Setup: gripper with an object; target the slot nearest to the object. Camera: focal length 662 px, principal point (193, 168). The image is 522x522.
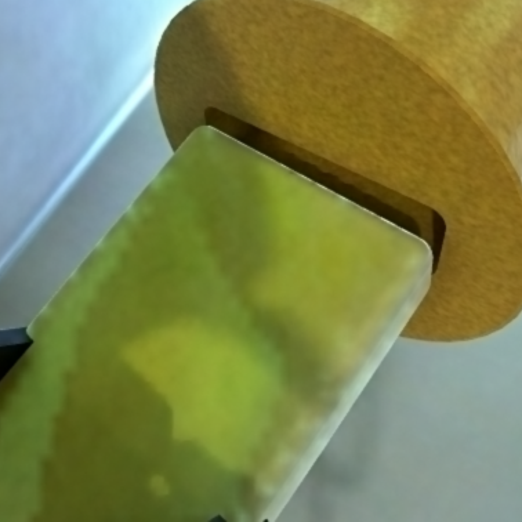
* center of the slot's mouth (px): (311, 186)
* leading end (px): (312, 194)
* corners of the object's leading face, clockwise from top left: (203, 117), (436, 241), (432, 278), (221, 159)
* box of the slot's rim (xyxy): [202, 101, 449, 281]
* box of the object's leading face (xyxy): [203, 117, 436, 278]
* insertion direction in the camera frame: [0.65, -0.61, 0.46]
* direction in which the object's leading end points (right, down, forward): [0.62, -0.74, 0.27]
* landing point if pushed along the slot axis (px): (320, 185)
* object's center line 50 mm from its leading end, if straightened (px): (180, 341)

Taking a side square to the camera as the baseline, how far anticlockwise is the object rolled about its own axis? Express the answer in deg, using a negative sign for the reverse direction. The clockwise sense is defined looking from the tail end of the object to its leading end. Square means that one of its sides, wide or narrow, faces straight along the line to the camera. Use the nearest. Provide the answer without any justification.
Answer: 21.7

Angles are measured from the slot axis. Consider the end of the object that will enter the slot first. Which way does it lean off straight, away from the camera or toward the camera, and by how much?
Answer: Toward the camera, 12.6°

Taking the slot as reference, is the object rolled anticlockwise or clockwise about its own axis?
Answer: clockwise

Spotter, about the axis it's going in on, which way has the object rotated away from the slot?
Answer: Clockwise

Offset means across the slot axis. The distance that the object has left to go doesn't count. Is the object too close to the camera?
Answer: Yes.

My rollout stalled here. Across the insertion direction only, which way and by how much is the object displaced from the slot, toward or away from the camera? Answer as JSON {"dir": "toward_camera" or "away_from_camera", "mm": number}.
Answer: {"dir": "toward_camera", "mm": 3}
